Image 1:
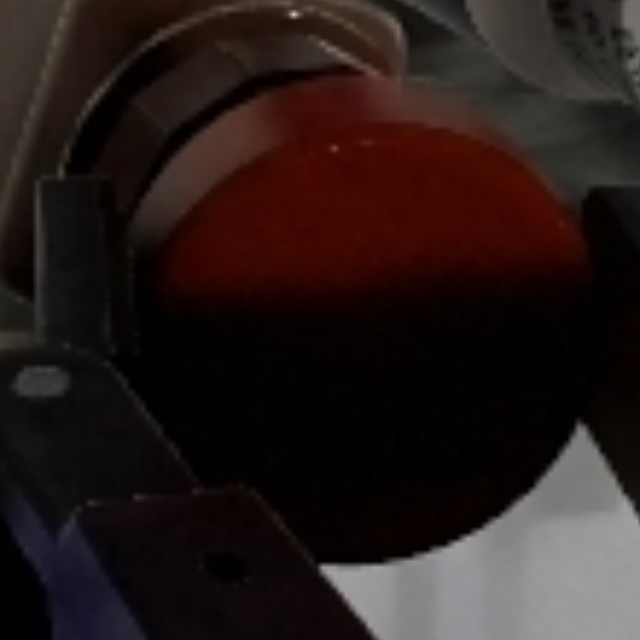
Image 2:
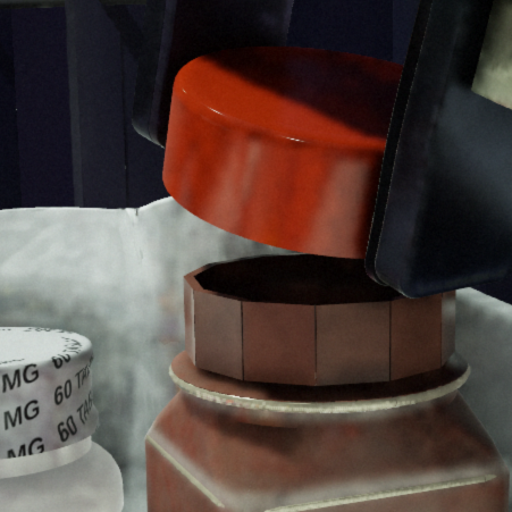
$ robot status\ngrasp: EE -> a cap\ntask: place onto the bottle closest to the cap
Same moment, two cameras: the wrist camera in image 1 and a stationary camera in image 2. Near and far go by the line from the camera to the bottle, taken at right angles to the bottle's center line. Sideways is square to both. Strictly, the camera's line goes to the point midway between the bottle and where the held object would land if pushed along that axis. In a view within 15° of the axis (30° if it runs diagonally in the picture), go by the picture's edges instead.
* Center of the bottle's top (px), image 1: (294, 245)
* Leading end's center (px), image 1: (344, 297)
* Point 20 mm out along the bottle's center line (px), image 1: (385, 333)
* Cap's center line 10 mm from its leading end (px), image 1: (363, 341)
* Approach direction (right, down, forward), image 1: [-0.29, -0.39, 0.88]
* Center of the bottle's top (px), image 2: (319, 274)
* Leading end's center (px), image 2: (321, 192)
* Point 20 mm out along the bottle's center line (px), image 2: (318, 130)
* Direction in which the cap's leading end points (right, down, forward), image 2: [-0.14, 0.87, 0.47]
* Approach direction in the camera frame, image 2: [0.01, 0.97, 0.23]
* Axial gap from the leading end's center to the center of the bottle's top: 11.4 mm
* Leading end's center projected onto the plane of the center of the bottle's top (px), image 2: (321, 274)
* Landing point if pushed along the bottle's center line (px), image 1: (294, 249)
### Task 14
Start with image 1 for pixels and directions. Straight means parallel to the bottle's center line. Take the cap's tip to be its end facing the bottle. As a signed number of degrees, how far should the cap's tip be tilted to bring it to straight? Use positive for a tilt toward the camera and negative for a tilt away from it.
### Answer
+14°
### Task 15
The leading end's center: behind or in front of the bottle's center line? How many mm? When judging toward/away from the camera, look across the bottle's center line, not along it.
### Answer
0.4 mm behind
